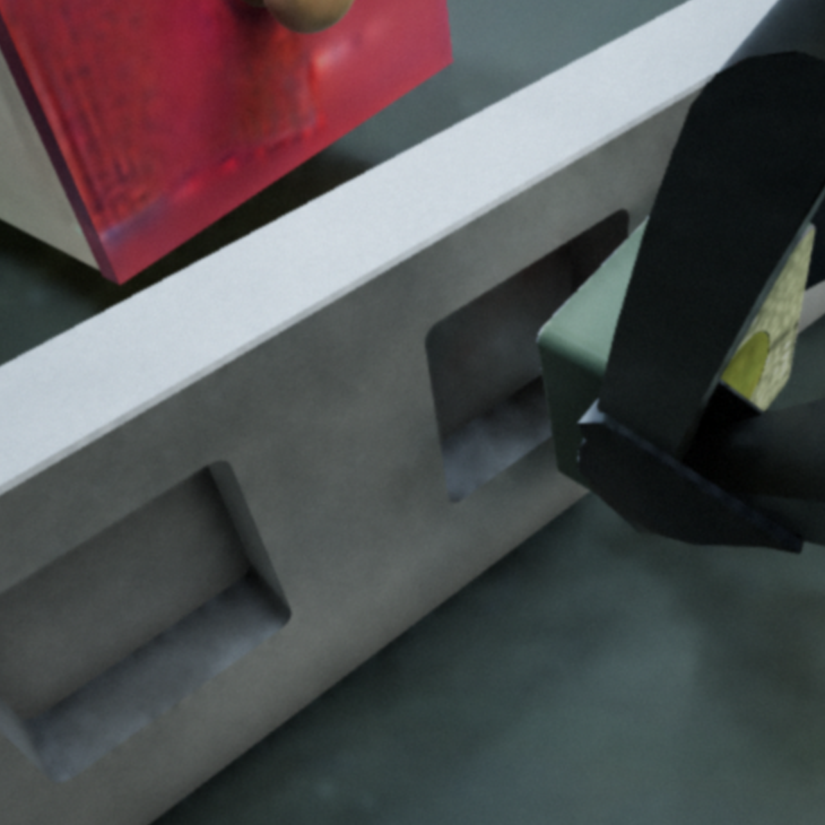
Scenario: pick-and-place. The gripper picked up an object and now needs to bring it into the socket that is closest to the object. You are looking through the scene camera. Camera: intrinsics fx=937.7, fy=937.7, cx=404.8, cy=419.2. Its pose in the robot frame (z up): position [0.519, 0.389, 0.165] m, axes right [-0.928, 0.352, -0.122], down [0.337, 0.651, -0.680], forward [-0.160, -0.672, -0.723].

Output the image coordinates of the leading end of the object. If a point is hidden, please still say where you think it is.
(619, 332)
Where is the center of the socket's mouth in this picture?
(535, 362)
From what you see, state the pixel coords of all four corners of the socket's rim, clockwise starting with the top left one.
(422, 331), (630, 202), (620, 386), (449, 508)
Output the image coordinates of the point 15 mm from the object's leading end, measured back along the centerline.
(702, 372)
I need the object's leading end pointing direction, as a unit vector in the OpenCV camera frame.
[-0.72, -0.46, 0.53]
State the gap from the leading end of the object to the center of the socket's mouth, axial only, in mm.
5 mm
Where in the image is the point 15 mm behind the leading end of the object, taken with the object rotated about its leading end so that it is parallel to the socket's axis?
(693, 379)
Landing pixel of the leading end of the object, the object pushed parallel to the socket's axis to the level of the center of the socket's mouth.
(595, 317)
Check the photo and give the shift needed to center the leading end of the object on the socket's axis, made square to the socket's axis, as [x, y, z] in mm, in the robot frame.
[12.7, 3.9, -1.4]
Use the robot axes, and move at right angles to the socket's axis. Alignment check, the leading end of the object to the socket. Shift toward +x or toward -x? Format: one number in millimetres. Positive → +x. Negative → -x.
+13
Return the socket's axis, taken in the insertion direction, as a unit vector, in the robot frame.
[0.29, -0.96, 0.00]
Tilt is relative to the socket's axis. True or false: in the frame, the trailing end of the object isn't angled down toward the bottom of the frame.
True
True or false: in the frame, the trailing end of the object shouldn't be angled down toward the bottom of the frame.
False
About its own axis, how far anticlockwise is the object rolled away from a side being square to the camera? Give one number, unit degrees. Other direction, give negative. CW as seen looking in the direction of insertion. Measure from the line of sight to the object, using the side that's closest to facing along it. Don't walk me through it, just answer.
-34.2
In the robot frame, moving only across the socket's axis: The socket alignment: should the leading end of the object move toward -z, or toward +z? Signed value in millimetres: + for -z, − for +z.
+1
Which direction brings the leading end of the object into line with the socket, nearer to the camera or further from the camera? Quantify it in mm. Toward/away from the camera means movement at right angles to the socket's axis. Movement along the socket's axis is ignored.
Nearer, 7 mm
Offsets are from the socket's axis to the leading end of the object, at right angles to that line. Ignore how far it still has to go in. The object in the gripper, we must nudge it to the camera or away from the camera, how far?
To the camera, 7 mm.
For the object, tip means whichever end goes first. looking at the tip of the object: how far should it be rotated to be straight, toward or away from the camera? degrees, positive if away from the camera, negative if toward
+5.9°
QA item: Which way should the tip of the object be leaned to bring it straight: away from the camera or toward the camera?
The tip should be leaned 5.9° away from the camera.
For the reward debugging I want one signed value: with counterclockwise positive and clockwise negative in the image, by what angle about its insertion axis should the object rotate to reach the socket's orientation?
-8.2°
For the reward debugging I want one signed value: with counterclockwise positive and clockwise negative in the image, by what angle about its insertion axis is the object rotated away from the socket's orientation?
8.2°
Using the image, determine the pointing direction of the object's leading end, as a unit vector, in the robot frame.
[0.43, -0.90, 0.02]
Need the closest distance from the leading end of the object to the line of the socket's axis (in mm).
13 mm
